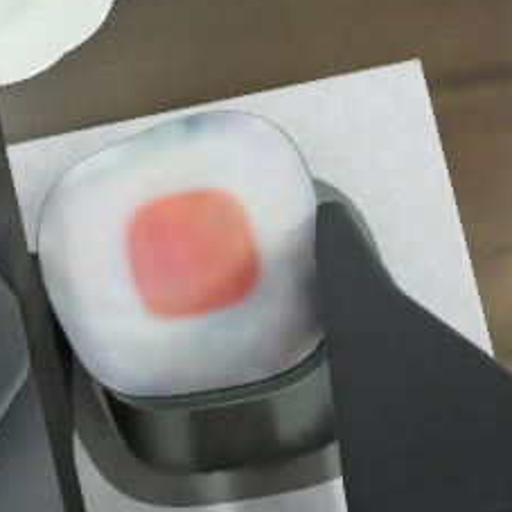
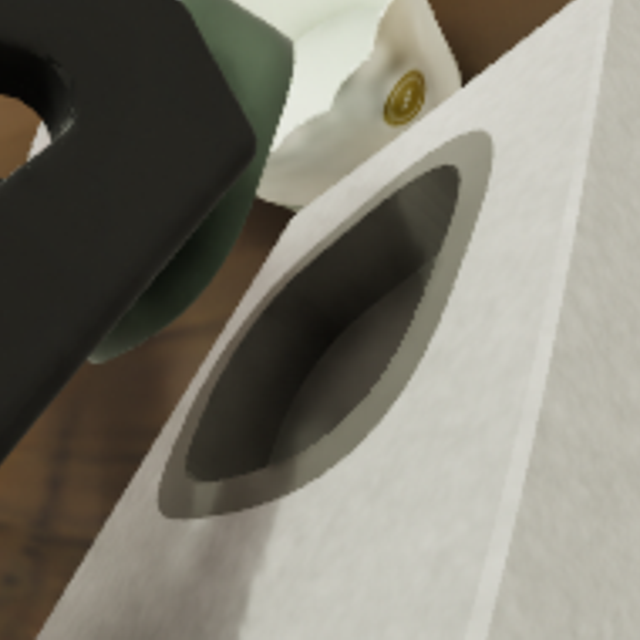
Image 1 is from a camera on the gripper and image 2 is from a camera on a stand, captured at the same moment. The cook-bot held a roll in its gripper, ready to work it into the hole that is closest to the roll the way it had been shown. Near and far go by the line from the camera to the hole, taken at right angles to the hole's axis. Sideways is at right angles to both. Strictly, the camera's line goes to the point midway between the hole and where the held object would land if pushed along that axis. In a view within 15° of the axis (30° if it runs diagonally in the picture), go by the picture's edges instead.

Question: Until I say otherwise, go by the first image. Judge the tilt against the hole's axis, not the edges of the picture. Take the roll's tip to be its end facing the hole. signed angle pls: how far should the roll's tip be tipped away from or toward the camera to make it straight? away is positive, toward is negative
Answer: -13.8°
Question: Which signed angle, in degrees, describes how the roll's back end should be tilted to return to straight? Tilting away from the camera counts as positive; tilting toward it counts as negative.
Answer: +13.8°
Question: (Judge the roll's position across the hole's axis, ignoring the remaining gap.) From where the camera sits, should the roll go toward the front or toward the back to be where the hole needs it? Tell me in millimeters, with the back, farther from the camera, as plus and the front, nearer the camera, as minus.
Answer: -2 mm
